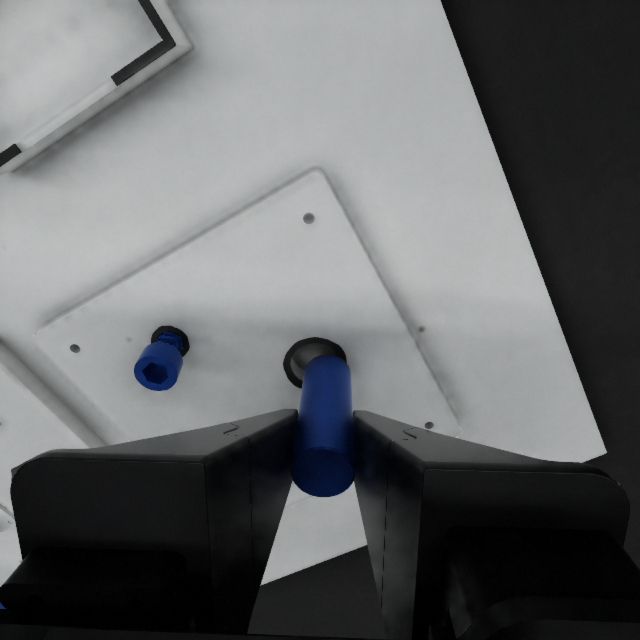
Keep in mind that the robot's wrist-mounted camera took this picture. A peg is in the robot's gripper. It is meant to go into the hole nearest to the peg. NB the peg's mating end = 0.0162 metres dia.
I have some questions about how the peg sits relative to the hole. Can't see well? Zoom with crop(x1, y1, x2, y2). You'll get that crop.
crop(180, 280, 430, 530)
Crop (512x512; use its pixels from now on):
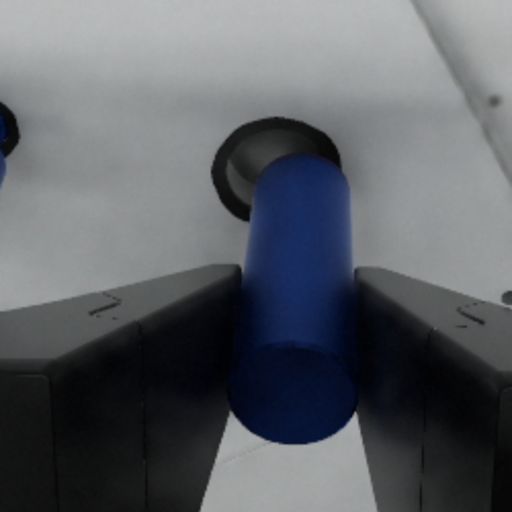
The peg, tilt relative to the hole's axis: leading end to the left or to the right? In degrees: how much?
3° right
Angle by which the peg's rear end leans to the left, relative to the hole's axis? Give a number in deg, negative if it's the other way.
3
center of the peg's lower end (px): (302, 193)
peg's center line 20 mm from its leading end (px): (299, 260)
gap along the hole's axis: 2.1 mm
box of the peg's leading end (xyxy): [254, 151, 350, 234]
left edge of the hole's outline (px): (225, 175)
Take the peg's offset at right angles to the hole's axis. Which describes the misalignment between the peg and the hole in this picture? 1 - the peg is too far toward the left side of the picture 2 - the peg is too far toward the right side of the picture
2
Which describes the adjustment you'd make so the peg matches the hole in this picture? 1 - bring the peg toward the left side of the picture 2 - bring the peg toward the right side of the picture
1
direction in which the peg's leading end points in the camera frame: [0.04, -0.40, 0.92]
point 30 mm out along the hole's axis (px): (279, 289)
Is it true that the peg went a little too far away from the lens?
Yes
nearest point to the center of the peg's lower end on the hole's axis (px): (277, 180)
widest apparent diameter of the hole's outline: 102 px
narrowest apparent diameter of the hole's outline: 85 px
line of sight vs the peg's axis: 30°
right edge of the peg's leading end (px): (350, 192)
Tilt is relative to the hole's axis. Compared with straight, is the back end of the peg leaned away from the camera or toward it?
Toward the camera
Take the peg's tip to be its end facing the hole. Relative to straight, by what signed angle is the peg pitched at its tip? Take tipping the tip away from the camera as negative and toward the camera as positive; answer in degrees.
-5°
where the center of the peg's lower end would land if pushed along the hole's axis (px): (301, 186)
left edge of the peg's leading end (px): (254, 194)
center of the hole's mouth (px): (277, 173)
